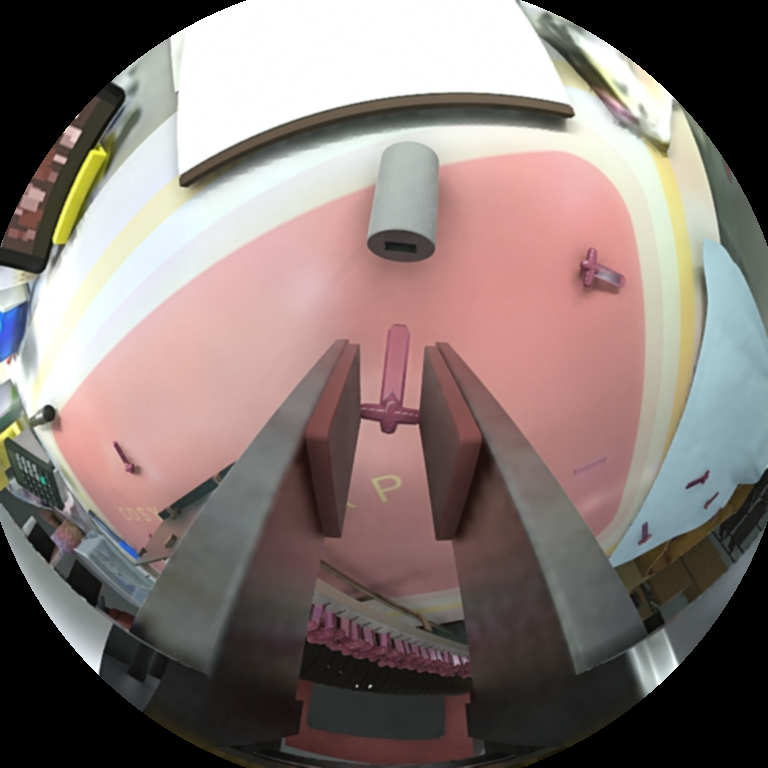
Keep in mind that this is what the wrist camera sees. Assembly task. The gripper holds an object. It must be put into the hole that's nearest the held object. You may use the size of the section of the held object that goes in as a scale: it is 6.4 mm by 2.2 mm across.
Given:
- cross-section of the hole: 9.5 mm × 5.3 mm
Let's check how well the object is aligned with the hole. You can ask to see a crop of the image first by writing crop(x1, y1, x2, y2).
crop(240, 210, 490, 460)
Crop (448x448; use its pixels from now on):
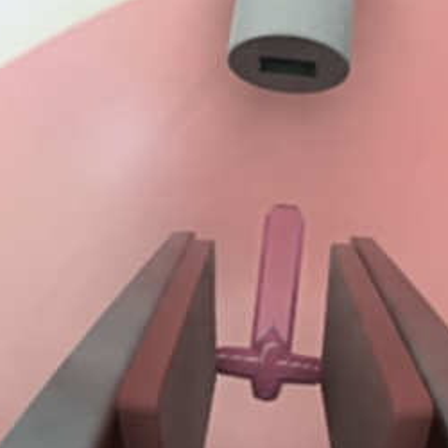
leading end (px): [286, 206]
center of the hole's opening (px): [288, 67]
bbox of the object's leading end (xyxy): [268, 203, 304, 209]
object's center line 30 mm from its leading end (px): [265, 393]
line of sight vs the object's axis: 77°
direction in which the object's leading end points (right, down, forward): [0.11, -0.99, 0.01]
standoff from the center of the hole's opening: 22.9 mm
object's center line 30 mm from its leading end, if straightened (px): [265, 394]
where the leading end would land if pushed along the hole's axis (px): [299, 80]

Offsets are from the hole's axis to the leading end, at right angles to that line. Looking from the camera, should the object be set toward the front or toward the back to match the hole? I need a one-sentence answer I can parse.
It should be set toward the front.

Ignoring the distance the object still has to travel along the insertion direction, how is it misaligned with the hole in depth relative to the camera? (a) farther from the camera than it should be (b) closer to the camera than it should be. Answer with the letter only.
a

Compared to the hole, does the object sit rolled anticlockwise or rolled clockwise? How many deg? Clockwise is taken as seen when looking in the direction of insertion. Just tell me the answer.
0°

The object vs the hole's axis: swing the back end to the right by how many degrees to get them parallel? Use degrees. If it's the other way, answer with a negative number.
0
